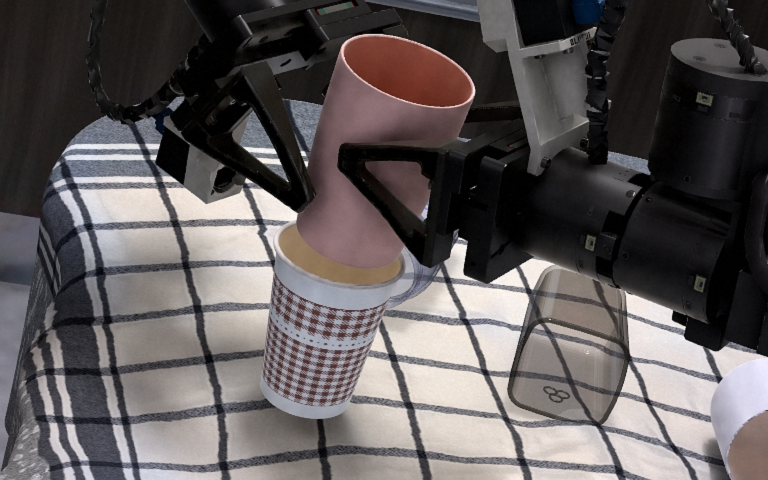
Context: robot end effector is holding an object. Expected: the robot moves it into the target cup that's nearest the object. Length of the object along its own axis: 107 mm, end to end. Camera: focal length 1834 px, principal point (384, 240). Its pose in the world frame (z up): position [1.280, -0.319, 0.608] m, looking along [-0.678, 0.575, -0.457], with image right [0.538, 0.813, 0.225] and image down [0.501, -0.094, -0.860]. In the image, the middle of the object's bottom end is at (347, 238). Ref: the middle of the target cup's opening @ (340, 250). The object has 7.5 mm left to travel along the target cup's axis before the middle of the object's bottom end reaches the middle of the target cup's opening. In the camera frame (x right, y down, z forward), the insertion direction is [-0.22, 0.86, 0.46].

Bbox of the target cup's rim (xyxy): [278, 219, 400, 283]
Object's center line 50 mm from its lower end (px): (375, 161)
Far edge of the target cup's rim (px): (347, 222)
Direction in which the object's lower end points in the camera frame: [-0.30, 0.81, 0.50]
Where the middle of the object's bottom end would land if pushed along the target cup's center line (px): (344, 250)

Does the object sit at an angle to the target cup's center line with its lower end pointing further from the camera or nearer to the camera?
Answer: Further

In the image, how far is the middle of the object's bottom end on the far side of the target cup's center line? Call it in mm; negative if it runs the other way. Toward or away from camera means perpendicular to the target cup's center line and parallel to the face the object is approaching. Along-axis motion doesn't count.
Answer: 1.7

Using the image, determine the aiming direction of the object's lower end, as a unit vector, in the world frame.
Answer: [-0.10, -0.03, -0.99]

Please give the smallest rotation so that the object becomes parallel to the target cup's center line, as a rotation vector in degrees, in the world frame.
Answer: [2, -6, 0]

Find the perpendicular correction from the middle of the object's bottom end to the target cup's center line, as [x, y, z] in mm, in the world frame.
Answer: [-0.1, -2.7, 0.0]
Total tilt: 6 degrees
